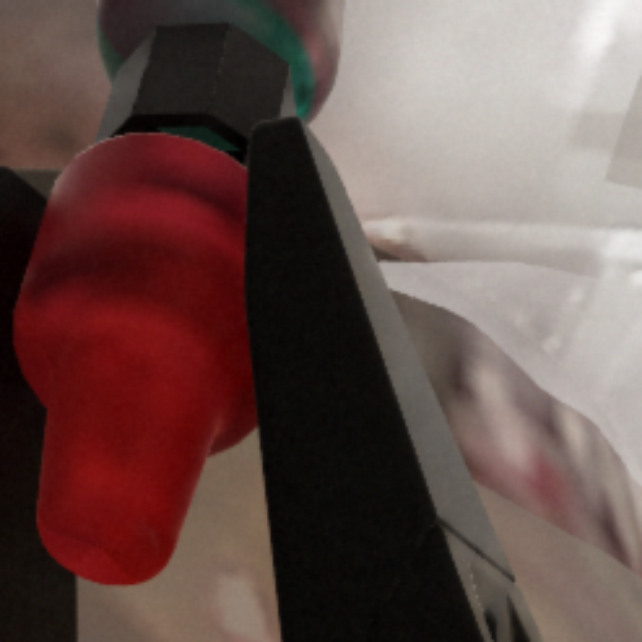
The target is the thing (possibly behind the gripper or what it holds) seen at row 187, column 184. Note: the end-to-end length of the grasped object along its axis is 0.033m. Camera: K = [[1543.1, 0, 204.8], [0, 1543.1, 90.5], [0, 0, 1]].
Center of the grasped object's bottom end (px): [172, 232]
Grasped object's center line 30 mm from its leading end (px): [95, 507]
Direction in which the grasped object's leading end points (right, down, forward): [0.16, -0.54, 0.82]
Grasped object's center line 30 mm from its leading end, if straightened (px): [99, 526]
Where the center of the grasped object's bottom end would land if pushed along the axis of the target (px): [180, 201]
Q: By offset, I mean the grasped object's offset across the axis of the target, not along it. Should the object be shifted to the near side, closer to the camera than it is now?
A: Yes
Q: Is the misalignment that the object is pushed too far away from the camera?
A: Yes
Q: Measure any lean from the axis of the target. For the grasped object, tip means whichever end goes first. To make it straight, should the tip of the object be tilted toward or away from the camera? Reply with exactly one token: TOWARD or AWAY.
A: TOWARD
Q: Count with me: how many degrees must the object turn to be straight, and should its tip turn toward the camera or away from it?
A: 4 degrees, toward the camera.
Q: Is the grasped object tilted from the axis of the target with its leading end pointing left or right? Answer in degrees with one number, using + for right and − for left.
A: 1
